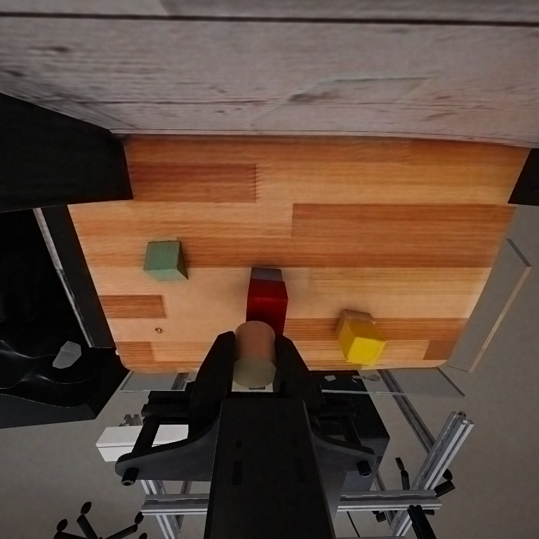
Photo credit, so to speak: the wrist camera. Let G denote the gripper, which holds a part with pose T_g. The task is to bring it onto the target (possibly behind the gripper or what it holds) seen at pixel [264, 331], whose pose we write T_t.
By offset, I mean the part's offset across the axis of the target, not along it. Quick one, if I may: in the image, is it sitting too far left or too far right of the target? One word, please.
left
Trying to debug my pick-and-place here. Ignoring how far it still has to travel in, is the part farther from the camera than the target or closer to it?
Closer
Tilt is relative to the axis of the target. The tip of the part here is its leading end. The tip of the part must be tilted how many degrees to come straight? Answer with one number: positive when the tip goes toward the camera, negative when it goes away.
-5.4°
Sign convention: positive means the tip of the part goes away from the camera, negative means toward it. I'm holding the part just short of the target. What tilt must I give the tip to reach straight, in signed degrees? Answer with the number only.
5.4
